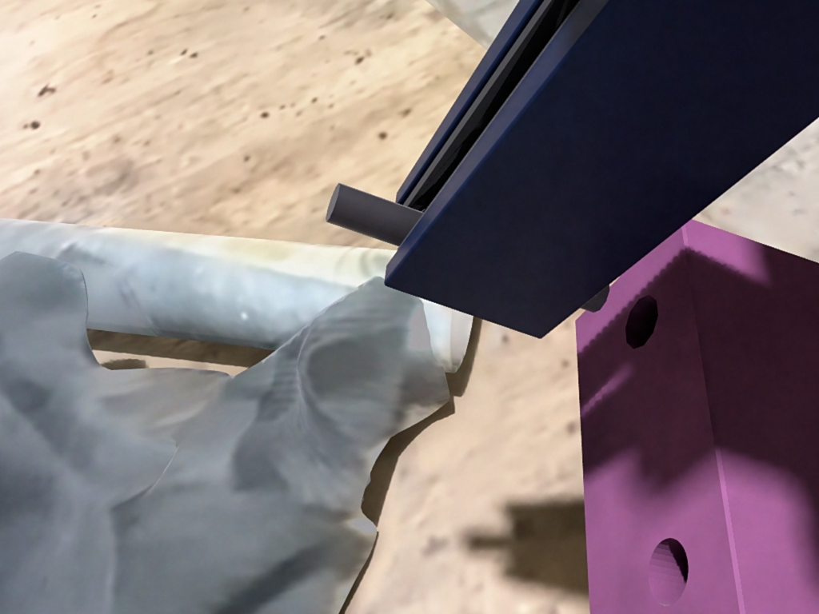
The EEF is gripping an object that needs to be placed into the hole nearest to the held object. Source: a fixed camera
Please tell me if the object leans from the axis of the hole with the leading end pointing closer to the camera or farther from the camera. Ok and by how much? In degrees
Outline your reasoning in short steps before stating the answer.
Leading end at [599, 294]
30 mm back along its center line: [427, 235]
If it were straight, that would be at [424, 241]
The difference has a component of 0.6 px closer to the camera
At about 1.68 px/mm, that's 0.6 / 1.68 = 0.4 mm
Its rear end leans asin(0.4 / 30) = 1° that way, so its leading end points farther from the camera
=> farther, 1°

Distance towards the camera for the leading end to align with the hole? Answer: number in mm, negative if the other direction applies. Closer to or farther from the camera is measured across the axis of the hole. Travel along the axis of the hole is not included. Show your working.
Leading end at [599, 294], hole at [641, 321]
Gap along the axis ≈ 10.5 mm
Pushed straight in, it lands at [656, 312]
Its miss has a component of 11.0 px closer to the camera
Scale that way ≈ 3.18 px/mm
Offset = 11.0 / 3.18 = 3.5 mm
=> -3.5

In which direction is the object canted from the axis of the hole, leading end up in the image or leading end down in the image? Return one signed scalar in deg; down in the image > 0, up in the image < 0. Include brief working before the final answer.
Leading end at [599, 294]
30 mm back along its center line: [427, 235]
If it were straight, that would be at [424, 241]
The difference has a component of 6.7 px up in the image
At about 6.7 px/mm, that's 6.7 / 6.7 = 1.0 mm
Its rear end leans asin(1.0 / 30) = 2° that way, so its leading end points down in the image
=> 2
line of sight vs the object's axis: 63°
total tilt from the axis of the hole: 2°
